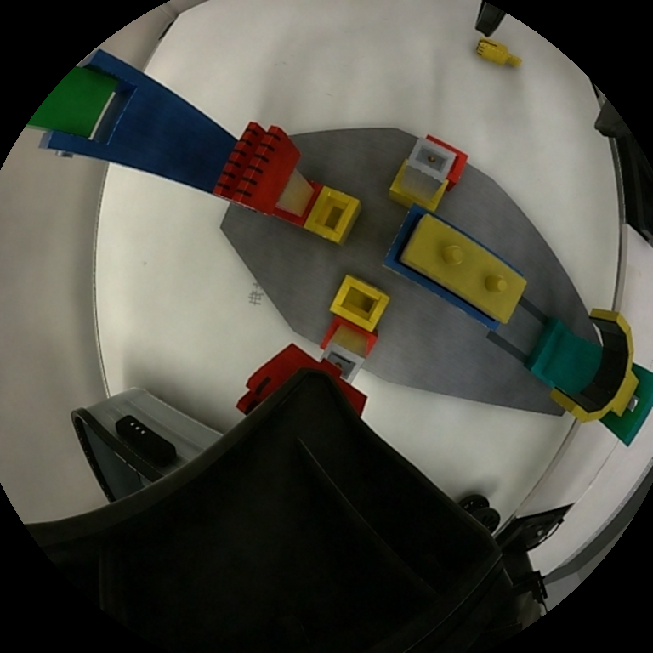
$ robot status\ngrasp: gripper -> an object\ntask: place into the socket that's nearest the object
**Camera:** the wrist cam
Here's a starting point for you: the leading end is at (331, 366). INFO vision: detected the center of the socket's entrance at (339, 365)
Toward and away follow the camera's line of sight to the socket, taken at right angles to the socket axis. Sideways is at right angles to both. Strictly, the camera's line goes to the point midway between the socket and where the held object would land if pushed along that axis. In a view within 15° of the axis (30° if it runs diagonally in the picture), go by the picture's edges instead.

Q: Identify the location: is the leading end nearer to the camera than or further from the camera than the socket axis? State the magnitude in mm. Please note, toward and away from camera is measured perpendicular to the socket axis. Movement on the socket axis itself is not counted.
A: Nearer, 3 mm

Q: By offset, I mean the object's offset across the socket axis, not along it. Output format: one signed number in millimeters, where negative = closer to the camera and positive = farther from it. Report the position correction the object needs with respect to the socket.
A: 3

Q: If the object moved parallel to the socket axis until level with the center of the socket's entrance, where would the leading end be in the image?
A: (335, 358)

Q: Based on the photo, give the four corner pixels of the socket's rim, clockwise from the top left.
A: (331, 351), (355, 363), (346, 378), (323, 366)

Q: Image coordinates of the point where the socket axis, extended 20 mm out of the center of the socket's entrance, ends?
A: (332, 380)

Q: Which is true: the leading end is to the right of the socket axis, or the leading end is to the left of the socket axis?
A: Left

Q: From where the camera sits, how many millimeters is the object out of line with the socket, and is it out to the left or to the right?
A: 3 mm, to the left

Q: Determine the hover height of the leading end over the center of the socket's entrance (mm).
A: 11 mm

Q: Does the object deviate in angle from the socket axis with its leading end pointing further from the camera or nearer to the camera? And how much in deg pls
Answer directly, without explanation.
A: Nearer, 7 degrees

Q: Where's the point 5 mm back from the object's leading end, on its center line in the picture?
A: (328, 370)

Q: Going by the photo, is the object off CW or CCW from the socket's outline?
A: It's off 6° CW.

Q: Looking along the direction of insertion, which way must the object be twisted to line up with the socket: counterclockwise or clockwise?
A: counterclockwise

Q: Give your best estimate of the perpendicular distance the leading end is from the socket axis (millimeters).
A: 4 mm
